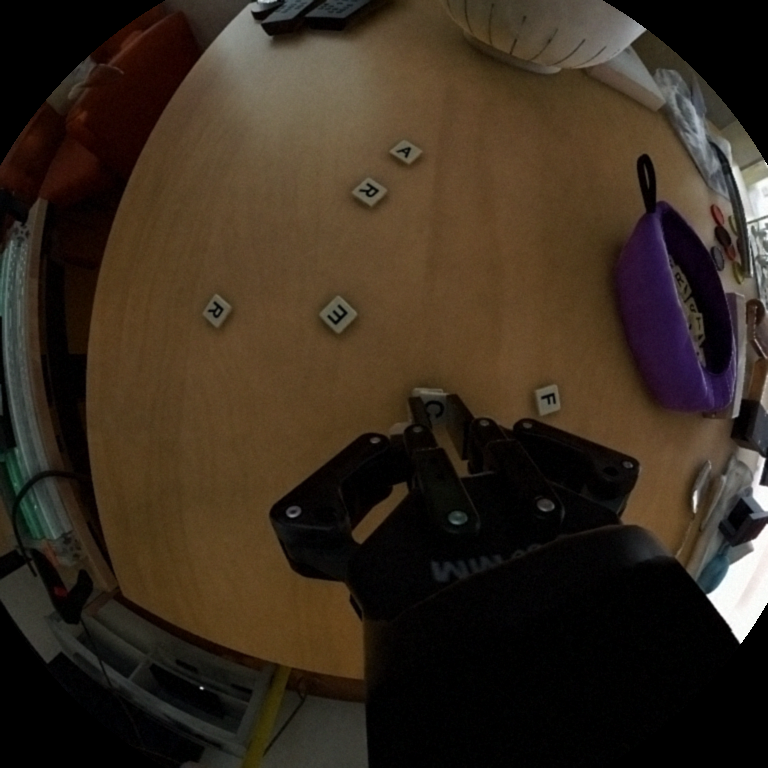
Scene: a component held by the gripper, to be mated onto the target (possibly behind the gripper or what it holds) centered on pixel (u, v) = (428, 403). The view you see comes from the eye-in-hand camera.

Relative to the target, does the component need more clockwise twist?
No.

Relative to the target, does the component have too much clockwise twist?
Yes.

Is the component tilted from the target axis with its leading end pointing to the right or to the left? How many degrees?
Unclear from this view: somewhere between 33° left and 4° right. A closer look or another angle would help.

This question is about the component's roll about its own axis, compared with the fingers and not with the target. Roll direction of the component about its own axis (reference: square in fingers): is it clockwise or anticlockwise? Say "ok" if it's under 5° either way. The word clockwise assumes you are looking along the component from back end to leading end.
clockwise

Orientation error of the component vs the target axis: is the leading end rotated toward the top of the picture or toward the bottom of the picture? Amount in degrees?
Unclear from this view: somewhere between 18° up and 18° down. I'd look again from closer, or from another side.

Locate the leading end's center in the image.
(432, 407)

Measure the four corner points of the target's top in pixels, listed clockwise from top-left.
(413, 388), (443, 389), (441, 419), (412, 418)

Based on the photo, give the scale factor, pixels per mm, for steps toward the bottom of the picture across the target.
1.6

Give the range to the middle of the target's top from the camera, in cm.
19.2 cm

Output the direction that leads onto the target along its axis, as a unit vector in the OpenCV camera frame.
[0.02, -0.06, 1.00]

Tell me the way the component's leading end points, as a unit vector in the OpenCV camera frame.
[-0.04, -0.25, 0.97]

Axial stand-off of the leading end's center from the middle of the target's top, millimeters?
Unclear from nearly end-on: roughly 6 to 26 mm. A look from the side would help.

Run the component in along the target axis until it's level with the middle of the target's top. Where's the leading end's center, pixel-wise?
(428, 403)
